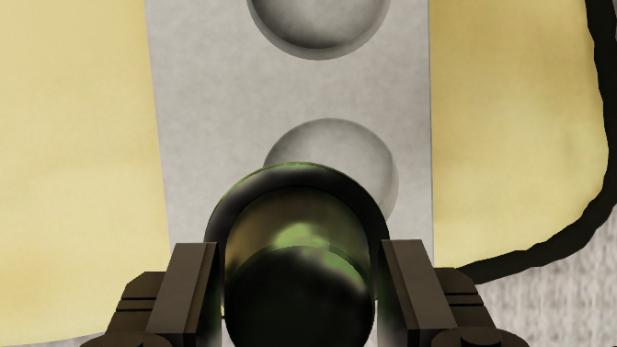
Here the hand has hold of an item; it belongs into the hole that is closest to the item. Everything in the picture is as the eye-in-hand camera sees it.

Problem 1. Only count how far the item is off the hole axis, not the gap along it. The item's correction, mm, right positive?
7.9 mm
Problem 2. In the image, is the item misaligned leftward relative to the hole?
Yes
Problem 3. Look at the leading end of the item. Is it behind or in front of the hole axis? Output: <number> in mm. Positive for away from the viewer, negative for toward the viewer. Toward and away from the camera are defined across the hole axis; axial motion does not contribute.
-12.2
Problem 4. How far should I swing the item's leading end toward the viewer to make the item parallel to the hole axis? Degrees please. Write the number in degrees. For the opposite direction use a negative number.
1
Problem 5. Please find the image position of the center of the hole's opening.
(329, 185)
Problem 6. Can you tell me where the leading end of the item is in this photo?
(296, 251)
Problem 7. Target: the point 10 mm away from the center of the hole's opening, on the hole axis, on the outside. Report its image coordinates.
(330, 197)
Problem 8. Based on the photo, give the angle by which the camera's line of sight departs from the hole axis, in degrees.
18 deg
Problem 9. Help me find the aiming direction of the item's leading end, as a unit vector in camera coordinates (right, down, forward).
[-0.03, -0.27, 0.96]
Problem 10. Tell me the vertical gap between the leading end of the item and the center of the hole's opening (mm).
75.6 mm
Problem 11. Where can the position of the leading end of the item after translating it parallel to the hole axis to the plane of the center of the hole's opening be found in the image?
(296, 142)
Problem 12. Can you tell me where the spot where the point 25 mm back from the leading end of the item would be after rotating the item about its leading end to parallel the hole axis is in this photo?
(297, 309)
